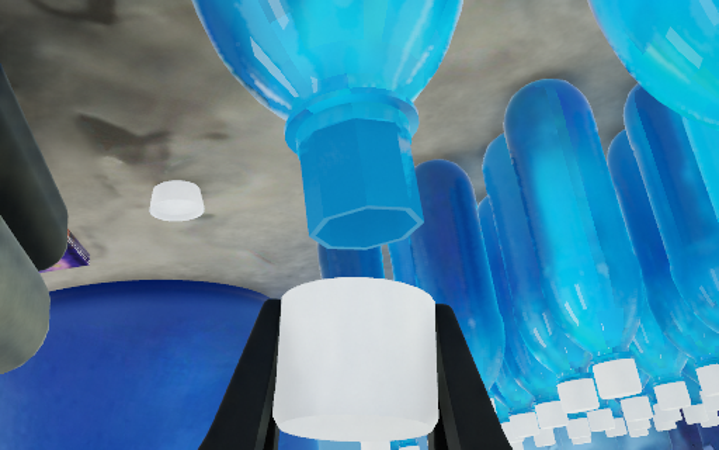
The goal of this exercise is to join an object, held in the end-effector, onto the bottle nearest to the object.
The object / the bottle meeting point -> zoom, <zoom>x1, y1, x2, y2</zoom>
<zoom>40, 20, 470, 450</zoom>
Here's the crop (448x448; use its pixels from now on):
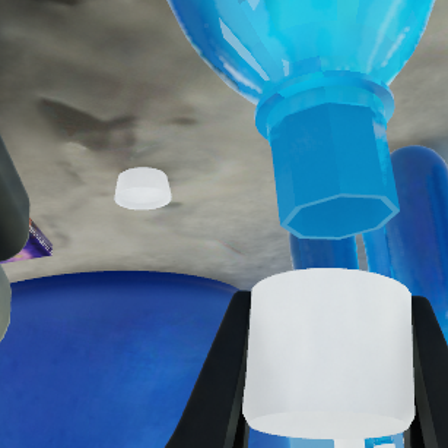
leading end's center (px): [330, 298]
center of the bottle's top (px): [340, 218]
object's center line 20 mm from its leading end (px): [328, 403]
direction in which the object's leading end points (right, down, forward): [0.02, -0.90, 0.44]
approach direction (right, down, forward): [-0.13, -0.92, 0.38]
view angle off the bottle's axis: 68.3 deg
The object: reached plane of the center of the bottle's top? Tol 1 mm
no
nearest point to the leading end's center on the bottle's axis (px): [353, 304]
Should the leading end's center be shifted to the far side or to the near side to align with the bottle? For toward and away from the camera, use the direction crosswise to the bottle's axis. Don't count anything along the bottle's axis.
far side
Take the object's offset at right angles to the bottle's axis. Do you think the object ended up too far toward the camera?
Yes
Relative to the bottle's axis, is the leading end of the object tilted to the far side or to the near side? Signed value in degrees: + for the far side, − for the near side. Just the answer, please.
4.3
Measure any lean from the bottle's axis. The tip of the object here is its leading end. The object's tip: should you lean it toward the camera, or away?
toward
